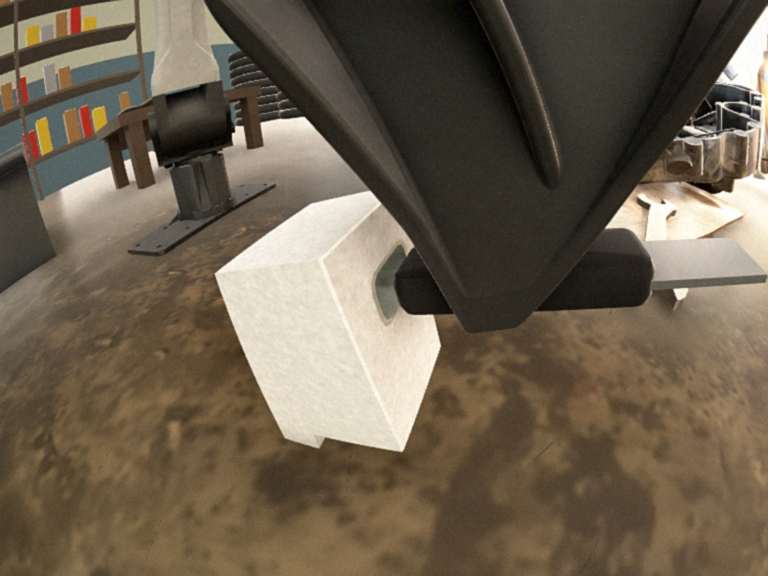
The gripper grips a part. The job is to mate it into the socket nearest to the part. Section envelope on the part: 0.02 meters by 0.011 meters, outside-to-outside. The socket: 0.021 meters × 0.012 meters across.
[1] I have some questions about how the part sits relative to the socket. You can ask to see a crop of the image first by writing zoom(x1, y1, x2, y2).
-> zoom(240, 60, 710, 530)
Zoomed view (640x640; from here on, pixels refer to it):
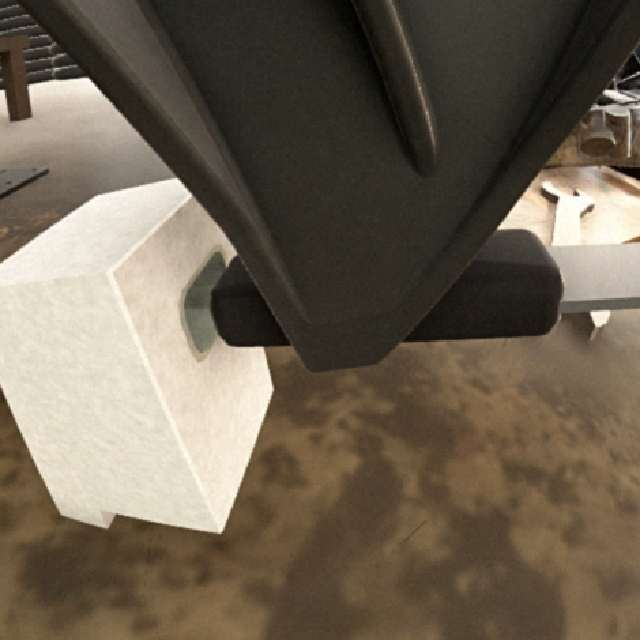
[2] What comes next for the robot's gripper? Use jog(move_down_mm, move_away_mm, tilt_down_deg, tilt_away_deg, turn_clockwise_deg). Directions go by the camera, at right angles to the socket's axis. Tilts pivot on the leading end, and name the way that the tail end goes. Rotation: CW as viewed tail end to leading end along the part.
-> jog(0.3, 0.5, 0, 0, -1)
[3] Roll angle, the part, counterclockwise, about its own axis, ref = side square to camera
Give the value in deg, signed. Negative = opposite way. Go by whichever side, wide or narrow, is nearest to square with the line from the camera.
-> 29.0
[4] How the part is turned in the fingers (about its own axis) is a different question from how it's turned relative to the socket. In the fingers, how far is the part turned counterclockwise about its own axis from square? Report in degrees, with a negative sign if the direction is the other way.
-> -6.1
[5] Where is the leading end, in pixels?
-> (224, 296)
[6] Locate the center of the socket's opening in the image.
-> (210, 299)
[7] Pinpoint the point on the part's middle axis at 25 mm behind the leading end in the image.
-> (367, 287)
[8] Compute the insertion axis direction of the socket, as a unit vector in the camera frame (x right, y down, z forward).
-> [-0.90, 0.05, 0.44]
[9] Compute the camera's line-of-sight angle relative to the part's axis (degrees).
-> 67.5
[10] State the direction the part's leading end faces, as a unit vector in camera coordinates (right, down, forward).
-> [-0.90, 0.05, 0.44]
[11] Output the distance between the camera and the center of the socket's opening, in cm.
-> 8.2 cm
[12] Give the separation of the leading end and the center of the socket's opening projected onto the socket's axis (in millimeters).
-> 3
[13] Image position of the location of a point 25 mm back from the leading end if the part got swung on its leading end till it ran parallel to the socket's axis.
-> (367, 287)
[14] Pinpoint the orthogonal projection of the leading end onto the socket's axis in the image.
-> (225, 298)
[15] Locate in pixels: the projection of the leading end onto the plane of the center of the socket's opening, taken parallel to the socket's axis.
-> (209, 297)
